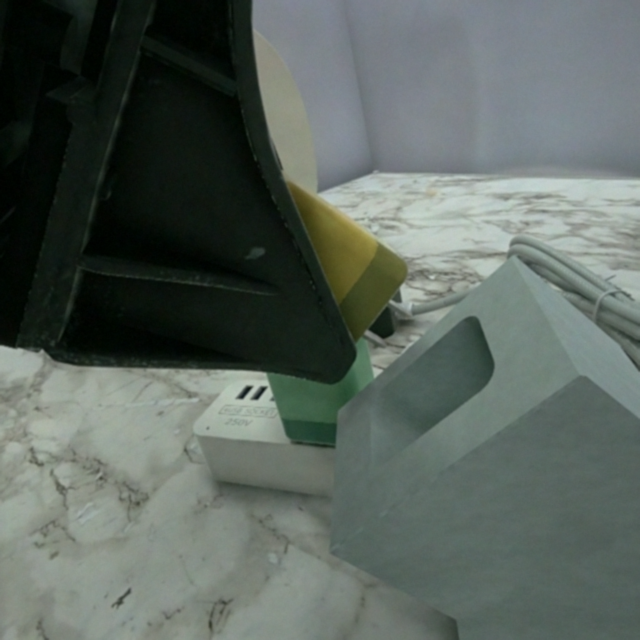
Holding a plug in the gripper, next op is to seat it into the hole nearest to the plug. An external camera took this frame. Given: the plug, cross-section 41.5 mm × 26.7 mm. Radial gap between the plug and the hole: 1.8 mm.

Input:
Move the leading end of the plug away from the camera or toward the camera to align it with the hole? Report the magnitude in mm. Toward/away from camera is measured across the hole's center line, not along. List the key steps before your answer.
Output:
Leading end at (396, 330), hole at (424, 389)
Gap along the axis ≈ 4.9 mm
Pushed straight in, it lands at (407, 338)
Its miss has a component of 43.6 px away from the camera
Scale that way ≈ 1.57 px/mm
Offset = 43.6 / 1.57 = 27.8 mm
So: 27.8 mm toward
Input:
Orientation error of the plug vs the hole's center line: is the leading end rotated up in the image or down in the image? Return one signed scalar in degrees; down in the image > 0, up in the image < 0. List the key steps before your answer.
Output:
Leading end at (396, 330)
20 mm back along its center line: (350, 302)
If it were straight, that would be at (348, 295)
The difference has a component of 5.1 px down in the image
At about 3.2 px/mm, that's 5.1 / 3.2 = 1.6 mm
Its tail end leans asin(1.6 / 20) = 5° that way, so its leading end points up in the image
So: -5
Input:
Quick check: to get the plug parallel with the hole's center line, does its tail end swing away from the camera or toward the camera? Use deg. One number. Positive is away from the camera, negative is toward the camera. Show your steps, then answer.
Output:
If it were straight, the plug would be seen about 66° from end-on
It's seen about 55° from end-on
Its tail end leans 66 - 55 = 11° toward the camera, so its leading end points away from the camera
So: 11
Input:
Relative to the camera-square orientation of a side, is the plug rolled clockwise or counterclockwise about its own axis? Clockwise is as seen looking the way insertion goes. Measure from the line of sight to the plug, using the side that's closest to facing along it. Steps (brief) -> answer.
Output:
Across its leading end, its midline runs from (382, 346) to (409, 313)
Square to the camera, that would run from (384, 348) to (407, 311)
So it's rolled about 13° clockwise
So: clockwise
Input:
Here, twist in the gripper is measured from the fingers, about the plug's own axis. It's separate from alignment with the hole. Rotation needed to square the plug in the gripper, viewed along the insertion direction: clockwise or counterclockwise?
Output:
Clockwise
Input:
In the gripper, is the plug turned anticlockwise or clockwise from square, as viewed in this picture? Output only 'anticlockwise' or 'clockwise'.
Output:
anticlockwise
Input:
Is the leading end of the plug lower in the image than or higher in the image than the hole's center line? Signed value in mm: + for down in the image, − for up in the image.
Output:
-9.8
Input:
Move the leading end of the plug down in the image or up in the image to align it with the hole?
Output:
down
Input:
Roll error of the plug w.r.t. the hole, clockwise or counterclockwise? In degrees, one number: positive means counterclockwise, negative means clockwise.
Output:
14
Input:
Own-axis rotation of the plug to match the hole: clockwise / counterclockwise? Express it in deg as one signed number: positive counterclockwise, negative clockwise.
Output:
-14
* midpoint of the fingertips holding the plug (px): (345, 312)
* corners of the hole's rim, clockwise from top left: (370, 399), (475, 308), (500, 376), (371, 474)
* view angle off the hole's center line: 59°
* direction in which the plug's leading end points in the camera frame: [0.78, 0.43, 0.45]
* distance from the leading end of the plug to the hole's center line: 29.4 mm
